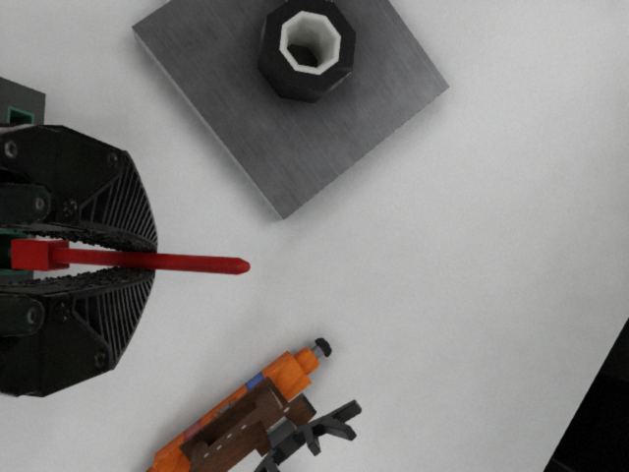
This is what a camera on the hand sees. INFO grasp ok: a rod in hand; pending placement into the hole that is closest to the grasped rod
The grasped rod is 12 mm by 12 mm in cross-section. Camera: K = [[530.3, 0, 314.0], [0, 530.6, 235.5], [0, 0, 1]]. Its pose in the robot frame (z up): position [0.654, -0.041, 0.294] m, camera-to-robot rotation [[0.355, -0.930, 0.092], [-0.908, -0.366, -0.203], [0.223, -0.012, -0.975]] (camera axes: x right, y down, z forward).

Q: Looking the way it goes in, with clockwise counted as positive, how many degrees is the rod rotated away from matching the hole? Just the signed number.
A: -5
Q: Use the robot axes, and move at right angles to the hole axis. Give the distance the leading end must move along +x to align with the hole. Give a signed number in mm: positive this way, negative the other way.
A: 0.4
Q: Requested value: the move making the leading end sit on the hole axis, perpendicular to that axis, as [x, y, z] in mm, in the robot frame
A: [0.4, -2.4, -4.0]
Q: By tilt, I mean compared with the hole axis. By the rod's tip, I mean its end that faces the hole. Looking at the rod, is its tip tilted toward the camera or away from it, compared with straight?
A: away
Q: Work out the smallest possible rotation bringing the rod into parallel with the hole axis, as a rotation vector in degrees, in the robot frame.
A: [4, 1, 0]
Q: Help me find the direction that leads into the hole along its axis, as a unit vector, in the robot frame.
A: [-0.27, 0.82, -0.51]
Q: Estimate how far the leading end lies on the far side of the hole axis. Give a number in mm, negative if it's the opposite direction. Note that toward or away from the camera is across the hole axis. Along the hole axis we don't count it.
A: -4.7
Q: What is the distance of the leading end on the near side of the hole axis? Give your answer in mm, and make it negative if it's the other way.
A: 4.7
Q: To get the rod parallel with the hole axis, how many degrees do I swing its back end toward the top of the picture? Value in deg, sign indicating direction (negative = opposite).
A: 0
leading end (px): [11, 252]
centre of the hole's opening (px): [11, 252]
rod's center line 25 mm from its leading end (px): [55, 255]
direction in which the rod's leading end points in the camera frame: [-0.93, -0.03, 0.38]
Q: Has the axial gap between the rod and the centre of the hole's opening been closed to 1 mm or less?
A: no
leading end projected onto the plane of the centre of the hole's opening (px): [2, 251]
